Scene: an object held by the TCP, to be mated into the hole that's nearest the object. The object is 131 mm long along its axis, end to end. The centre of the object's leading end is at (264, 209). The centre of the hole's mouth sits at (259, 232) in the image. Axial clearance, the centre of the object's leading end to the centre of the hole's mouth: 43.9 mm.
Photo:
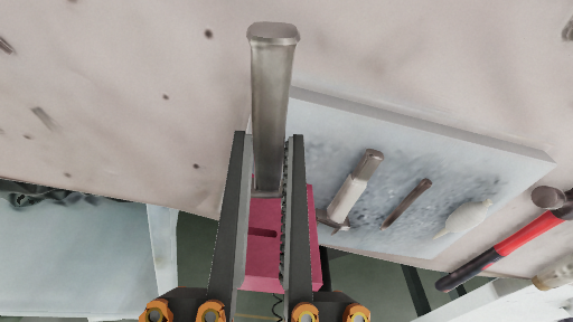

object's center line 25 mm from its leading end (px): (265, 191)
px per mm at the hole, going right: 1.2
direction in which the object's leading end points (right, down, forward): [-0.07, 0.58, 0.81]
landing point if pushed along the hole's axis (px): (252, 241)
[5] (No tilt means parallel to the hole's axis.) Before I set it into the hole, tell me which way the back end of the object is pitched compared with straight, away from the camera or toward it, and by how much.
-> Toward the camera by 14°
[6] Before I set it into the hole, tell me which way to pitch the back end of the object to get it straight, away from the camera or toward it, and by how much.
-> Away from the camera by 14°
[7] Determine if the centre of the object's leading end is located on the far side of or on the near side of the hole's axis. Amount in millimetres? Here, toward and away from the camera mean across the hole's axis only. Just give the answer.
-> 10.4 mm to the near side
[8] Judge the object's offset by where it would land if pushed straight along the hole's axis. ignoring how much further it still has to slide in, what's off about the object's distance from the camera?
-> it's too close
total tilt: 16°
